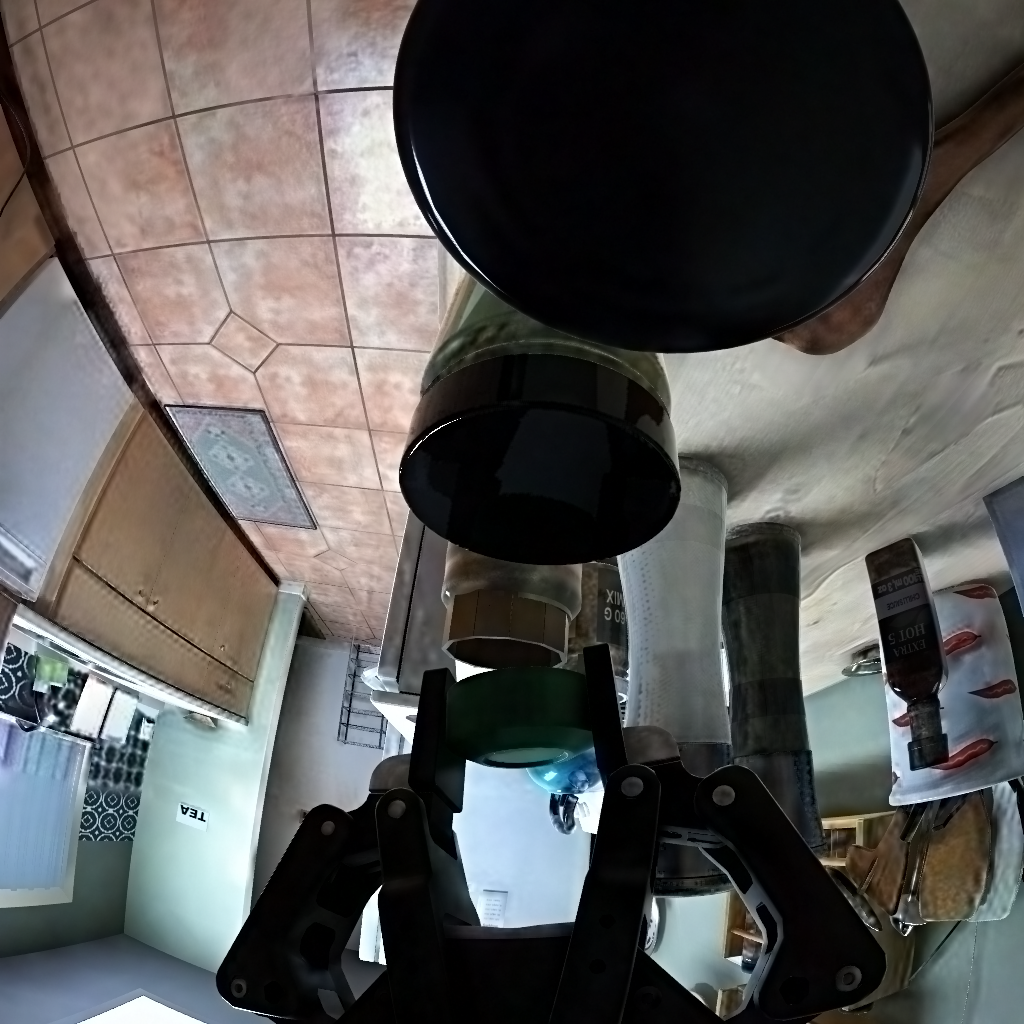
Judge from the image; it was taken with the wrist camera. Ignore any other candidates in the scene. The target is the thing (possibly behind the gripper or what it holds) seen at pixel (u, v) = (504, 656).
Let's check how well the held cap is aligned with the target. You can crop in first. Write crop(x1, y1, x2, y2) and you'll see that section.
crop(390, 550, 660, 820)
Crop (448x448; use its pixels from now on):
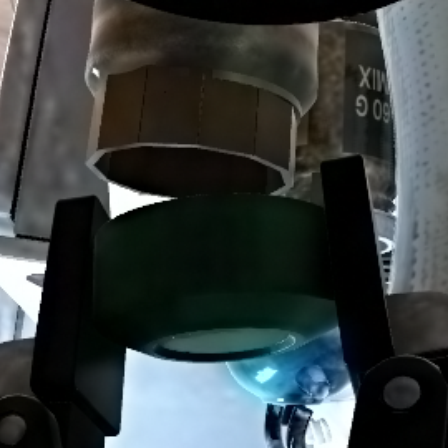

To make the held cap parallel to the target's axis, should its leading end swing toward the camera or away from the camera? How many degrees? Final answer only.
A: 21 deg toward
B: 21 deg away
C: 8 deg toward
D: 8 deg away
C

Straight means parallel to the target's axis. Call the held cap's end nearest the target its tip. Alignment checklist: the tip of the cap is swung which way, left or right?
left
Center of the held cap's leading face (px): (217, 239)
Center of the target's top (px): (189, 176)
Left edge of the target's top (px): (86, 165)
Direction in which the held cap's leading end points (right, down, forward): [-0.05, -0.77, 0.64]
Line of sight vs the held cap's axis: 70 deg
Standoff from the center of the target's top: 10 mm
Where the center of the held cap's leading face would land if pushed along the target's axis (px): (222, 181)
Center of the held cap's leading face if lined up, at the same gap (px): (183, 234)
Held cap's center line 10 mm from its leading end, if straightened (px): (212, 298)
